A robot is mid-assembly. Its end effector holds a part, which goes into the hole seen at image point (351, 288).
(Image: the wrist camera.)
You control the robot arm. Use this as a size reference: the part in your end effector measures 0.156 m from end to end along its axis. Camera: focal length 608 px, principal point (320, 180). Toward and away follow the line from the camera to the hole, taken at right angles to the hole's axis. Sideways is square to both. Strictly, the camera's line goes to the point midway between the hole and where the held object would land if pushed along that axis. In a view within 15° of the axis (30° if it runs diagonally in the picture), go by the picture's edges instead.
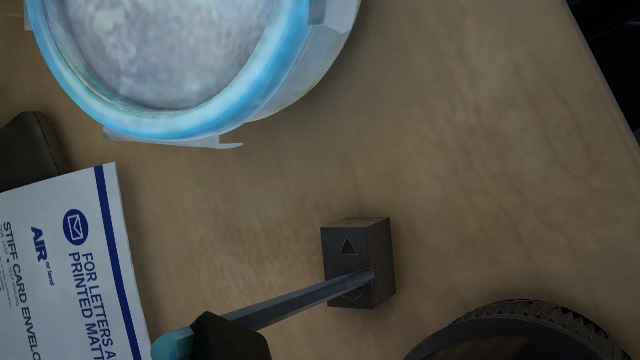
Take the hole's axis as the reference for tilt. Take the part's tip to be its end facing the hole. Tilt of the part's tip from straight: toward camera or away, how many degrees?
Away, 11°
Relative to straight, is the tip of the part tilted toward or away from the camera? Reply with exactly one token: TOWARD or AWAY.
AWAY
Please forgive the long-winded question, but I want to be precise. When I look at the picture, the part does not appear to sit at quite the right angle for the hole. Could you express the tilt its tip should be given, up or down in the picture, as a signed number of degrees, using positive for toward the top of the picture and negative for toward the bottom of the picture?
+3°
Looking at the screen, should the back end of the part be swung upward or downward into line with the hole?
downward
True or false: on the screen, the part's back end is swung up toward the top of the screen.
True
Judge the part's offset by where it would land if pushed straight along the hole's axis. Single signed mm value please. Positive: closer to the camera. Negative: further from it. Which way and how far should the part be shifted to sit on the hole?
-11.9
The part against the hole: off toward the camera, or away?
toward the camera
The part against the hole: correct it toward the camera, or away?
away
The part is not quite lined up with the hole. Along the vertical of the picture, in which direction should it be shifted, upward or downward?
Downward
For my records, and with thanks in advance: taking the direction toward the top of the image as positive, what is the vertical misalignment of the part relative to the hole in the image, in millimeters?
+1.2 mm
